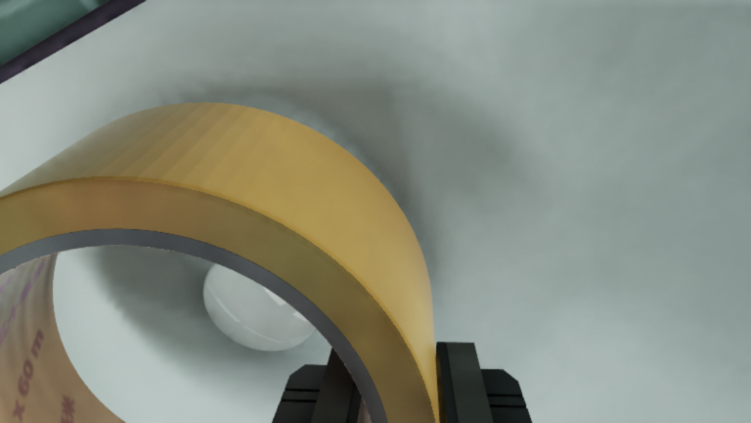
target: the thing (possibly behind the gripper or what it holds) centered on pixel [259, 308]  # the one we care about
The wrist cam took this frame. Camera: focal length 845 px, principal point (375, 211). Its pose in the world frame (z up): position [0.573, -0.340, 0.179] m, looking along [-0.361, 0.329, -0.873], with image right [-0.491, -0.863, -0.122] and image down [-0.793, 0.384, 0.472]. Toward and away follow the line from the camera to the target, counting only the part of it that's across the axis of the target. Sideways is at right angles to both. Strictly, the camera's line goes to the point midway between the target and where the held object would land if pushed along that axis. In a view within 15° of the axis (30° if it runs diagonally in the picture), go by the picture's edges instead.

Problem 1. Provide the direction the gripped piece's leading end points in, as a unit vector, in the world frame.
[-0.11, 0.15, -0.98]
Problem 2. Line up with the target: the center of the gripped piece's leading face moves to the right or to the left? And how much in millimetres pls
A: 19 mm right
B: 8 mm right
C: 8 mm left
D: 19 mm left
B
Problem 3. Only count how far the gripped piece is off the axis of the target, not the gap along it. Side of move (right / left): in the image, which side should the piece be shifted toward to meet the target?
Right
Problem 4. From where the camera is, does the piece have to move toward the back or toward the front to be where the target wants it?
back
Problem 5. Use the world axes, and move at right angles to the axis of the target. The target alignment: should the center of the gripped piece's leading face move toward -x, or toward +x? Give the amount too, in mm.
8 mm -x
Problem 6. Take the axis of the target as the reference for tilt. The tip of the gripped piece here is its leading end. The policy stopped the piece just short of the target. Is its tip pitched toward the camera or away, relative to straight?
Its tip is pitched away from the camera.
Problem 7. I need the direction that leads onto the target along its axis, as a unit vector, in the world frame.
[0.00, 0.00, -1.00]
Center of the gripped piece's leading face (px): (219, 312)
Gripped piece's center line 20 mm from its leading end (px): (197, 355)
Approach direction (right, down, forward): [0.12, -0.47, 0.87]
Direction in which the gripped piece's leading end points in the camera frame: [0.04, -0.32, 0.95]
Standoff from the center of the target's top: 11 mm
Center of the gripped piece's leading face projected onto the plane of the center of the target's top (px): (232, 285)
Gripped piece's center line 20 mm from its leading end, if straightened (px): (191, 369)
